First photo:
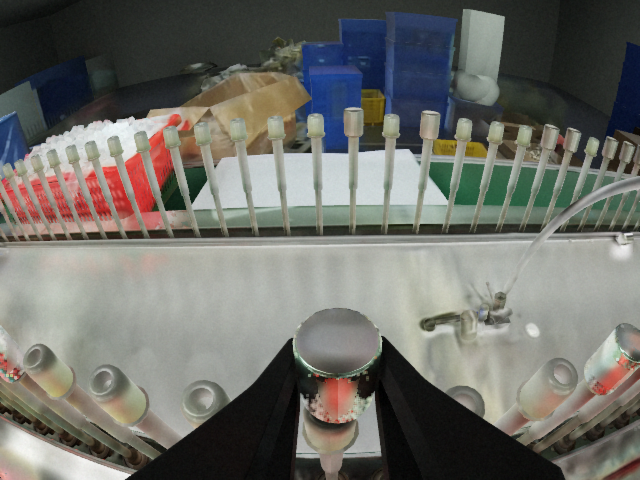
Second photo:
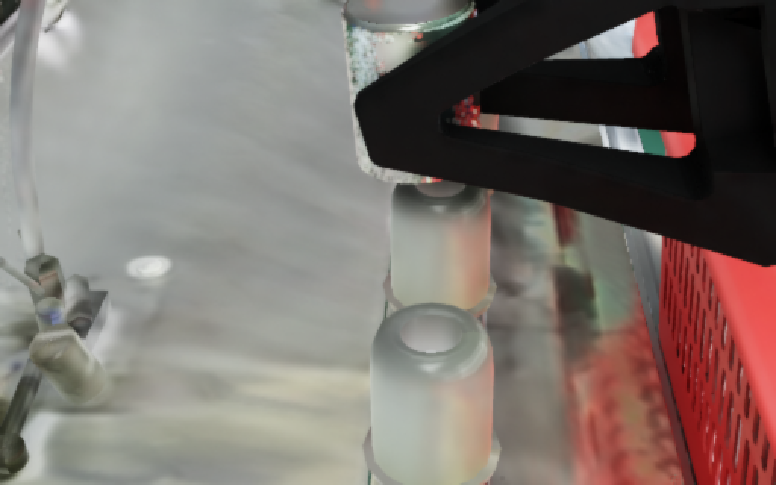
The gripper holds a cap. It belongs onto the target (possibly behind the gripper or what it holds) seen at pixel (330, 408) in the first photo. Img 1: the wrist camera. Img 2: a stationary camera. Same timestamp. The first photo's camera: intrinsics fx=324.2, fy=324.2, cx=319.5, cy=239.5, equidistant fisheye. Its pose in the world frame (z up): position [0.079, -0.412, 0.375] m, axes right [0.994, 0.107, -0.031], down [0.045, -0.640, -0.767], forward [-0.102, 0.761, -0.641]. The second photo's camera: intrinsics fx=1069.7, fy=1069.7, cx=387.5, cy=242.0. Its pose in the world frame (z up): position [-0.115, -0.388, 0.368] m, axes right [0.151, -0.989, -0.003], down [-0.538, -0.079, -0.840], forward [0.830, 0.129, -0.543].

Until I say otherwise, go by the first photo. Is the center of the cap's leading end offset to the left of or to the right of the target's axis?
Right
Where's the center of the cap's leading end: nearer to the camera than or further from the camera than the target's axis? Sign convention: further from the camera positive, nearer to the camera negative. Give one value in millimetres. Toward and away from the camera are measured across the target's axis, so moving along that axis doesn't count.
4.7
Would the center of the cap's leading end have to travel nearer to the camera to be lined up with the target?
Yes
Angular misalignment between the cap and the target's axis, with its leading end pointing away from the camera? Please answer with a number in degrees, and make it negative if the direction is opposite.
-4
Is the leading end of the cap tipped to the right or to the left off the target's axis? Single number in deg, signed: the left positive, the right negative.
-1
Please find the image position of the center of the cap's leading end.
x=337, y=391
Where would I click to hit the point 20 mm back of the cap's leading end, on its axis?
x=337, y=361
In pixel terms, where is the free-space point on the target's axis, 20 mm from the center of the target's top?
x=329, y=386
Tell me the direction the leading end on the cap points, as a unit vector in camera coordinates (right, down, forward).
[0.04, 0.81, 0.58]
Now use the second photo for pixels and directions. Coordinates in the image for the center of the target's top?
x=440, y=181
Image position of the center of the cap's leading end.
x=418, y=152
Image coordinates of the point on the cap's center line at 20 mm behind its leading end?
x=412, y=61
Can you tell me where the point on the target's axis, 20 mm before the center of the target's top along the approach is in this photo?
x=443, y=91
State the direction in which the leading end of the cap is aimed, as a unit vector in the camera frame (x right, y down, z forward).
[0.08, 0.83, 0.55]
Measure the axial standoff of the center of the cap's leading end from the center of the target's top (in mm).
5.2 mm
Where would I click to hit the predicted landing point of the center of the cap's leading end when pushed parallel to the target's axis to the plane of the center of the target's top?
x=418, y=174
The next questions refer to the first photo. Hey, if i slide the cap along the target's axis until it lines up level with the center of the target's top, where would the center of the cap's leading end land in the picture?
x=337, y=396
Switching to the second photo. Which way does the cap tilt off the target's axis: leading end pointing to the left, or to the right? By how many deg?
Right, 4 degrees
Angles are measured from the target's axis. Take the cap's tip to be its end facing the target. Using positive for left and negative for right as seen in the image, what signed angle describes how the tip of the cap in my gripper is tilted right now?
-4°
